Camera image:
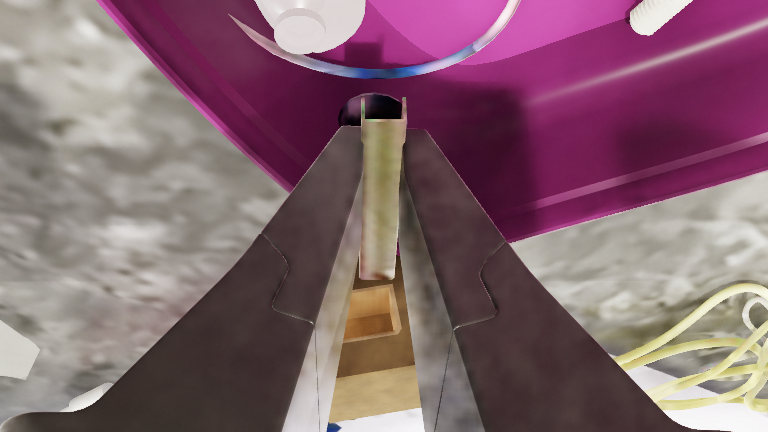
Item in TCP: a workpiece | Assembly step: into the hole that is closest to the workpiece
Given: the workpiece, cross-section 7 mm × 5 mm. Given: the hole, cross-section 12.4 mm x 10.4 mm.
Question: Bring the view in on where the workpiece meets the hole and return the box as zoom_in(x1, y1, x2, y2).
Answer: zoom_in(250, 90, 520, 360)
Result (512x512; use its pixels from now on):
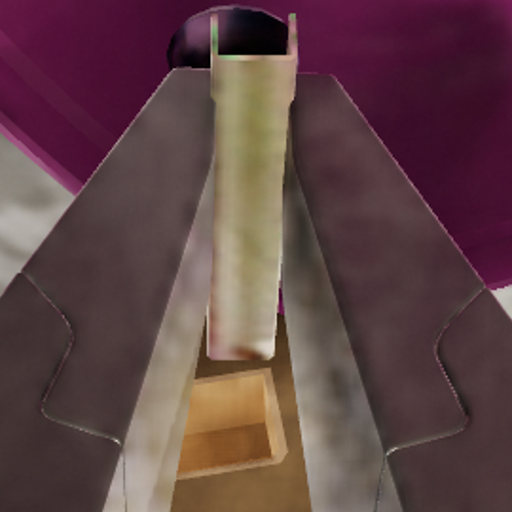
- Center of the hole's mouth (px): (215, 424)
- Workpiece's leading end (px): (240, 339)
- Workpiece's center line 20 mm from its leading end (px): (245, 232)
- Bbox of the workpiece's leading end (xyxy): [206, 318, 273, 359]
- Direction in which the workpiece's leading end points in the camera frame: [-0.03, 0.56, 0.83]
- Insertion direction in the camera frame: [0.02, 0.59, 0.81]
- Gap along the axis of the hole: 7.6 mm
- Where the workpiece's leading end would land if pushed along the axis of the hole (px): (242, 376)
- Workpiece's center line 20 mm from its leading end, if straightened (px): (234, 226)
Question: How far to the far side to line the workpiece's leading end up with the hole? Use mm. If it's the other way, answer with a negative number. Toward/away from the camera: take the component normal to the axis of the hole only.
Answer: -5.7
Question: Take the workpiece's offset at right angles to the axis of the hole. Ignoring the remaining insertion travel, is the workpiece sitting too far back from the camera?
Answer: Yes.
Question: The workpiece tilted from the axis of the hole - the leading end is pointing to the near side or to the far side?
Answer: Far side
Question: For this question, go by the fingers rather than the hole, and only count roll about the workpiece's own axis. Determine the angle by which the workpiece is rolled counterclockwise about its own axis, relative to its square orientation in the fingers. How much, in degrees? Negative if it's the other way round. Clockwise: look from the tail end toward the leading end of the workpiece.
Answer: 1.8
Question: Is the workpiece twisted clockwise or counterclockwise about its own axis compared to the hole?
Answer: Clockwise
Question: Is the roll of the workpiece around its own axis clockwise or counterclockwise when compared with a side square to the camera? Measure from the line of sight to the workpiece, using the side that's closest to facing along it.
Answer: Counterclockwise
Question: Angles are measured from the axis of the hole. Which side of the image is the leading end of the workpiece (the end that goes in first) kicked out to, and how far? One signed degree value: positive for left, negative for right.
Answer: 2.8°
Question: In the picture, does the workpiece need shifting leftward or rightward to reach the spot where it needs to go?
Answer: It needs shifting leftward.
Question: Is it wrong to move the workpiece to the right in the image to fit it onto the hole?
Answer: Yes
